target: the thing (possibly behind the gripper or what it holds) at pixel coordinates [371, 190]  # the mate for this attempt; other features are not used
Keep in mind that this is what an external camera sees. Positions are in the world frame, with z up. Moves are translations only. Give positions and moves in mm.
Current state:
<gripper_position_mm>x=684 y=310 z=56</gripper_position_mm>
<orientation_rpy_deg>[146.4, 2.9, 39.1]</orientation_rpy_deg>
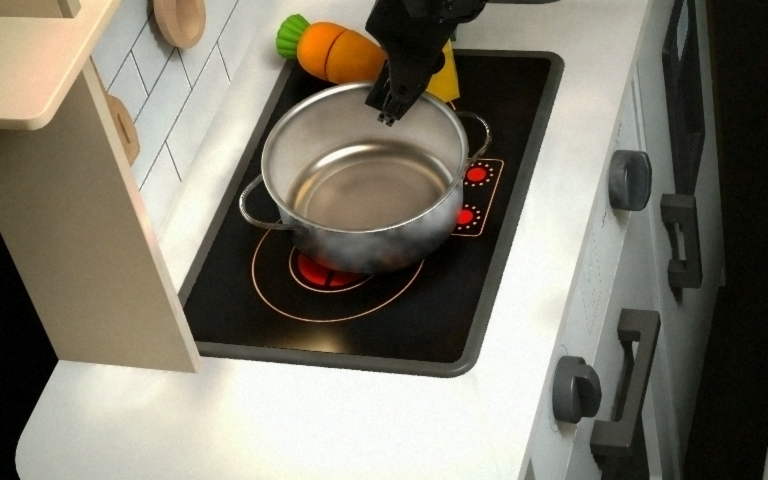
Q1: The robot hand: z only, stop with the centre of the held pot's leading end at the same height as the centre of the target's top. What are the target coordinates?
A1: x=684 y=310 z=46
